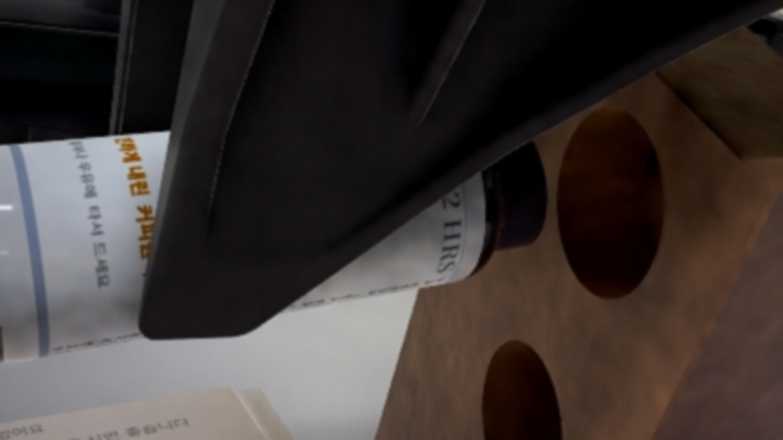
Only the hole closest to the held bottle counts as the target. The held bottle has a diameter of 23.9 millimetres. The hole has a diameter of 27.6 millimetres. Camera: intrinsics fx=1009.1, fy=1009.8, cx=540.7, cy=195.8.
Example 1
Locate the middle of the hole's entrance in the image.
[605, 203]
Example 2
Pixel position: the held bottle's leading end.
[515, 185]
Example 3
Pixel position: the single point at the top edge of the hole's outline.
[606, 107]
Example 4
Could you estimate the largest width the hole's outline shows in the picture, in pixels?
192
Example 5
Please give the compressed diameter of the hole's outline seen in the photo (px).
107
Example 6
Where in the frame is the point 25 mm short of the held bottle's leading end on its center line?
[349, 207]
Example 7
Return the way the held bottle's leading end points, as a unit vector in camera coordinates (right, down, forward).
[0.85, -0.12, 0.51]
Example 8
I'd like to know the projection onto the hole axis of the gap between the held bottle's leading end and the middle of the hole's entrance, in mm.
11.4
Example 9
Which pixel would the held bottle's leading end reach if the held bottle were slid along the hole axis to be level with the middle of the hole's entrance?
[582, 186]
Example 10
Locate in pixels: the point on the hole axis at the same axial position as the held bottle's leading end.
[536, 203]
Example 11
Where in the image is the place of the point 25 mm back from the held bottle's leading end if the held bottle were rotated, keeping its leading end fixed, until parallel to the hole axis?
[347, 184]
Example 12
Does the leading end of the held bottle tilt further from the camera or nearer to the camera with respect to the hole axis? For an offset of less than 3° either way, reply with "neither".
neither
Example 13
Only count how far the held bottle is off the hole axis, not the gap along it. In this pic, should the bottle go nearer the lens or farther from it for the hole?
Nearer
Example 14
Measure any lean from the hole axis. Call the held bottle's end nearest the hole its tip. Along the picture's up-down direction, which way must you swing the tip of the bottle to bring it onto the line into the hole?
Downward
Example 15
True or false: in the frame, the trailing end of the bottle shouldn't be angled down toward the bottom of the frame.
True
